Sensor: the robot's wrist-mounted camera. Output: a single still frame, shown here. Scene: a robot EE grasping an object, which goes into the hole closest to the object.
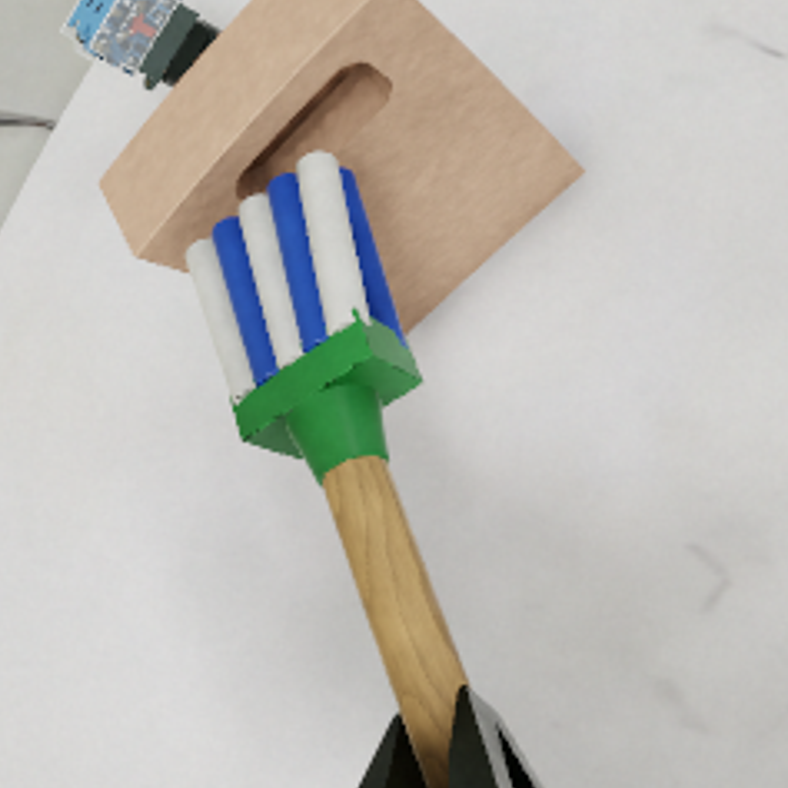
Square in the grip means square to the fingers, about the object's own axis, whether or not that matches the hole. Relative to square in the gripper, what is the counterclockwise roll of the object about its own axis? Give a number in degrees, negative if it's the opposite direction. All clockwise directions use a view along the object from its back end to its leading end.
-1
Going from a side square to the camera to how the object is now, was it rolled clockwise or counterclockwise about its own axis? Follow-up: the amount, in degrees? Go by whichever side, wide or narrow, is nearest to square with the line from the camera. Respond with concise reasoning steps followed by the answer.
Across its leading end, its midline runs from [200, 266] to [340, 158]
Square to the camera, that would run from [178, 245] to [356, 184]
So it's rolled about 28° counterclockwise
Final answer: counterclockwise, 28°
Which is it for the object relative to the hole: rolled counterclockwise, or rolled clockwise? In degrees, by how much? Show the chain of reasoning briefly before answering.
Across its leading end, its midline runs from [200, 266] to [340, 158]
Matched to the hole, that would run from [204, 268] to [336, 155]
So it's rolled about 4° clockwise
Final answer: clockwise, 4°
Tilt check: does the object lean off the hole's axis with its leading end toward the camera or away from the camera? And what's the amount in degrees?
away, 3°
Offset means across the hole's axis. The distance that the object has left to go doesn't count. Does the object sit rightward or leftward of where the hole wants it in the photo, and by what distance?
Leftward, 18.2 mm
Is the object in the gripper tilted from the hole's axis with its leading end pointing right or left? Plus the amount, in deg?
right, 11°
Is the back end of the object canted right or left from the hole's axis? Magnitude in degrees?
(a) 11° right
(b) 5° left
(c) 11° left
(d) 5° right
c
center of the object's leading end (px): [267, 213]
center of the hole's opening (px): [313, 138]
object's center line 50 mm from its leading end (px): [328, 397]
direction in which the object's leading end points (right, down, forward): [-0.35, -0.88, 0.31]
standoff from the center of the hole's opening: 11.2 mm
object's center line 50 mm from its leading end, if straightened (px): [374, 378]
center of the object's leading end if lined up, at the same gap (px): [335, 167]
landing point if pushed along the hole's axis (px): [247, 183]
